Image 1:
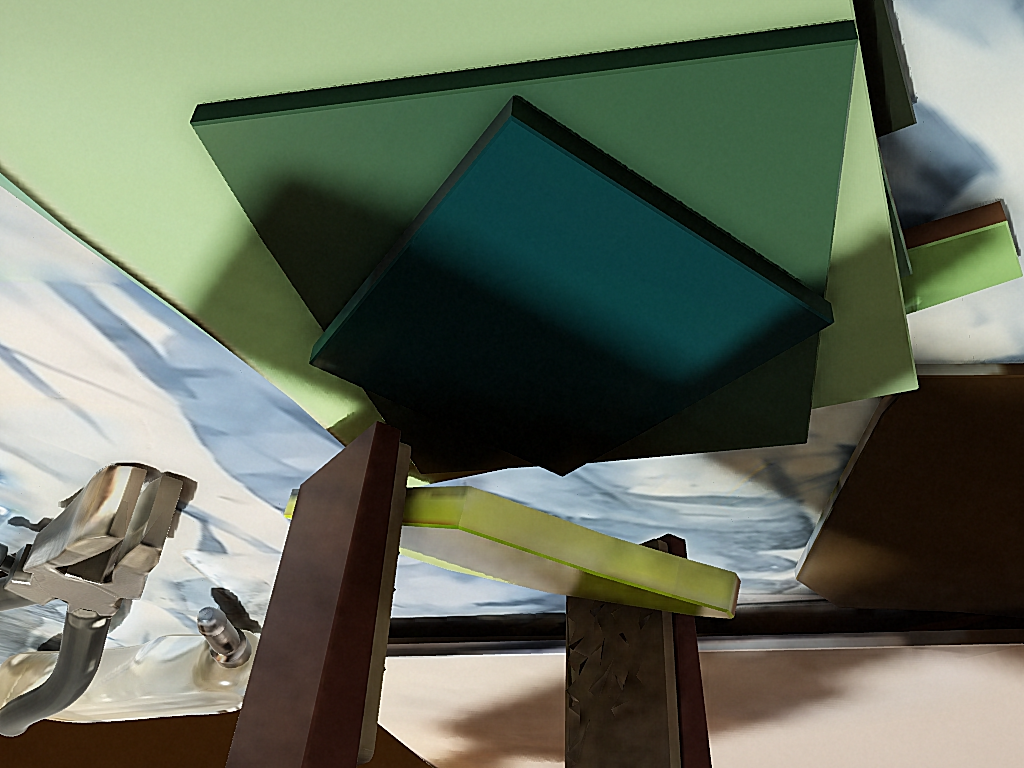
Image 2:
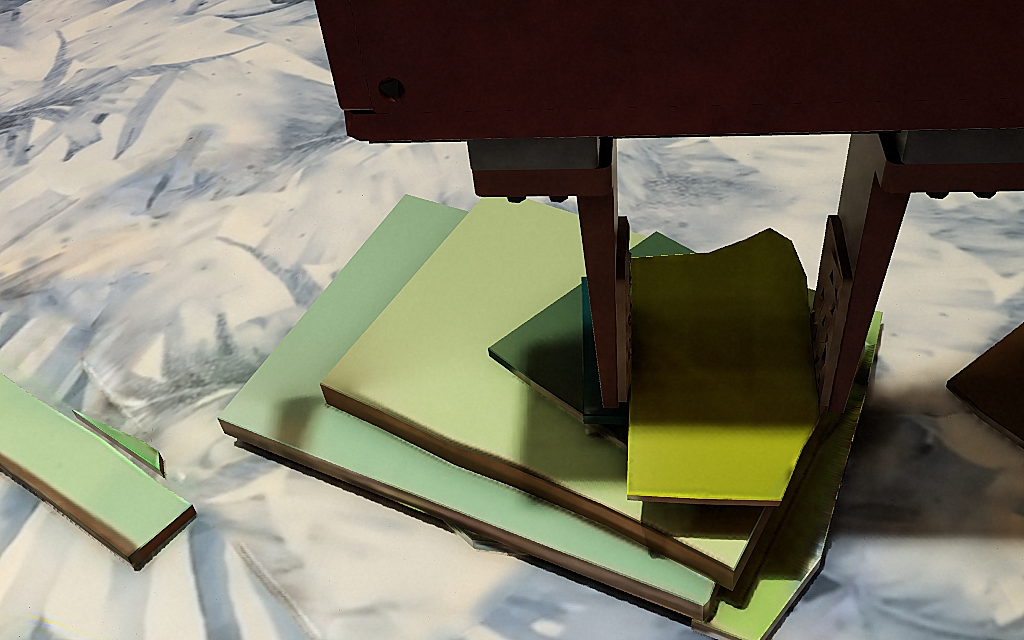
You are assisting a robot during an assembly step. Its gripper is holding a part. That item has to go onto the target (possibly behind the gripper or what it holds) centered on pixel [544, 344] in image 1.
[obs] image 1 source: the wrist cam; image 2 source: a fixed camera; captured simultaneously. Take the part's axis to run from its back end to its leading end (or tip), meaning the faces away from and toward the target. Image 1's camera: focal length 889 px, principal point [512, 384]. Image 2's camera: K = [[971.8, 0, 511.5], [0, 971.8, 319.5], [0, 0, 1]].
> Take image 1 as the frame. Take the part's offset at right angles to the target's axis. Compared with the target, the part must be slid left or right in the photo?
Right
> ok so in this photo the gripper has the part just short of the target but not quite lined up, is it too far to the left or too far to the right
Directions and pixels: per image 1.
too far to the left
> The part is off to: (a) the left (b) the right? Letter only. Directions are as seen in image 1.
a
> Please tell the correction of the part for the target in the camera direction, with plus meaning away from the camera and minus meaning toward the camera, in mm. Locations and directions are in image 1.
-25.6 mm
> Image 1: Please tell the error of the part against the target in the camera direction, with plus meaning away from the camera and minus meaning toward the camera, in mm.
+25.6 mm
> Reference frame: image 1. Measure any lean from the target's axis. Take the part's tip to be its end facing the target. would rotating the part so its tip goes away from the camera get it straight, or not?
yes
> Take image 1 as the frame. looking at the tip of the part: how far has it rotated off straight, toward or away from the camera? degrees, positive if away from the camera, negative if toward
-18°
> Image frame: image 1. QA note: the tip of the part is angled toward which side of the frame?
Right
